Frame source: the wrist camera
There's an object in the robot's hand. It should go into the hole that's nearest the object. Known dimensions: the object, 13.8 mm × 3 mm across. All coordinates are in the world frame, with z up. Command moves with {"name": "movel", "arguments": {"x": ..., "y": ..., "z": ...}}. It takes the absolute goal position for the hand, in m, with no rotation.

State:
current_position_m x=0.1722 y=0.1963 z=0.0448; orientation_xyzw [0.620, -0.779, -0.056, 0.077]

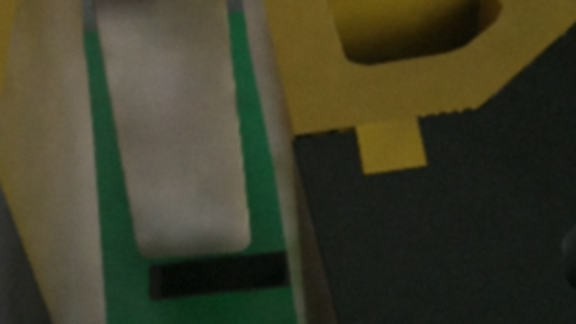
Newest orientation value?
[0.620, -0.779, -0.056, 0.077]
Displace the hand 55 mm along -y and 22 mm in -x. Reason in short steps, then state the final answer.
Now at x=0.1722 y=0.1963 z=0.0448
Move by x=-0.0220 y=-0.0550 z=0.0000
x: 0.1722 - 0.0220 = 0.1502
y: 0.1963 - 0.0550 = 0.1413
z: 0.0448 + 0.0000 = 0.0448
=> {"name": "movel", "arguments": {"x": 0.1502, "y": 0.1413, "z": 0.0448}}
